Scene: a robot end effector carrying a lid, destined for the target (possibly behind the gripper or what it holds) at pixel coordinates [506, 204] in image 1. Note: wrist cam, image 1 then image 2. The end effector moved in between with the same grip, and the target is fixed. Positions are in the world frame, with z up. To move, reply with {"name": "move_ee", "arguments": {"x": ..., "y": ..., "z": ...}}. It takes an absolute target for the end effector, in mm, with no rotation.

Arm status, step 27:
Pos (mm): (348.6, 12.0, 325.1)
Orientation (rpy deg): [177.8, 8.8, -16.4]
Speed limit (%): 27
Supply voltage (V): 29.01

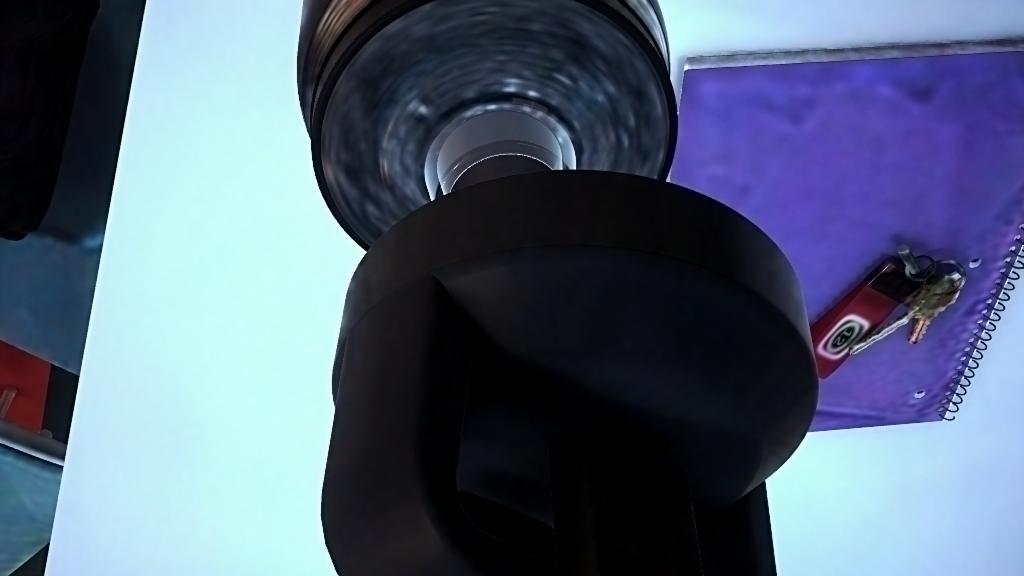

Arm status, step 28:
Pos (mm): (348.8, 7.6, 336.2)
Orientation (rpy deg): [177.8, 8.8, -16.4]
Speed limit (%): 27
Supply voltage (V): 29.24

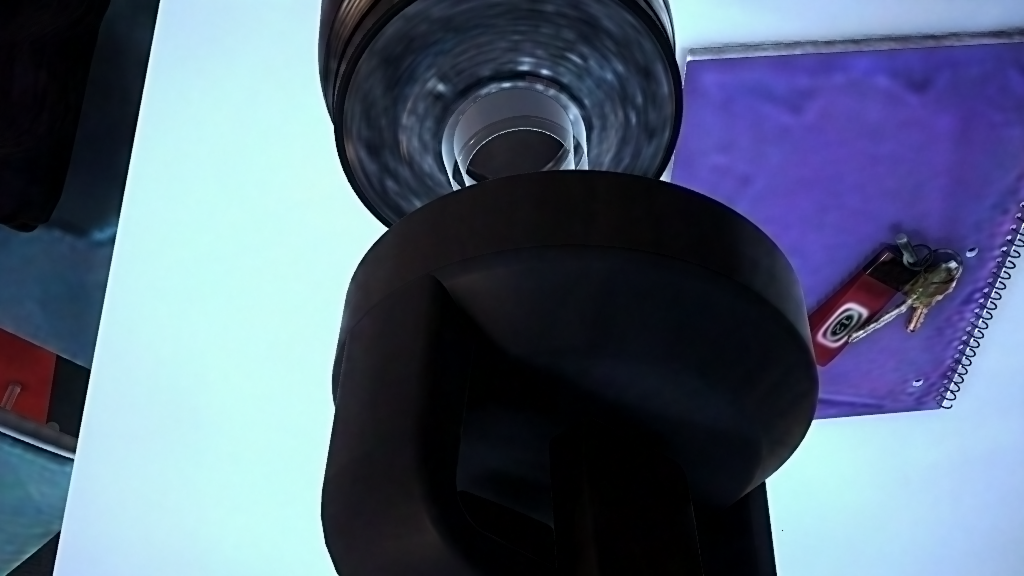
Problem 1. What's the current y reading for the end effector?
7.6
